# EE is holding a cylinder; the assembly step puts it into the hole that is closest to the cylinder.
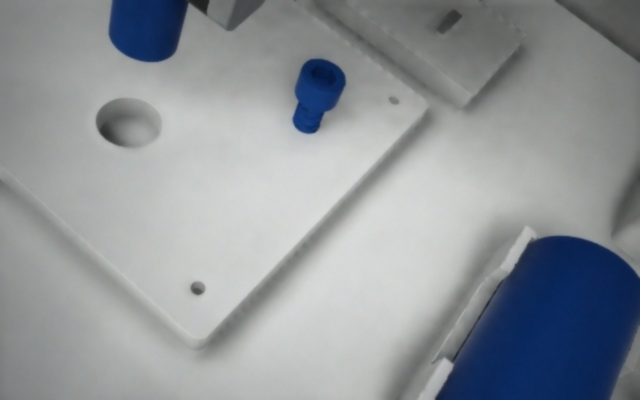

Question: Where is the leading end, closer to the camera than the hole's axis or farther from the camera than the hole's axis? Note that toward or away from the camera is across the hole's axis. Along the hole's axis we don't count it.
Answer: farther

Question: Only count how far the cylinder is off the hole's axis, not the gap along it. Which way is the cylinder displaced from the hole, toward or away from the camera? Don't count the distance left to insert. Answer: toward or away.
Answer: away
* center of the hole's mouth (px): (129, 121)
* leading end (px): (143, 38)
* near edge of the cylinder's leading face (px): (143, 63)
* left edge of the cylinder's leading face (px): (108, 32)
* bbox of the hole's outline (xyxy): [96, 97, 162, 146]
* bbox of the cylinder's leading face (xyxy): [108, 14, 177, 63]
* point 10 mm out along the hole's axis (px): (129, 96)
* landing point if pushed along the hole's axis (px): (142, 108)
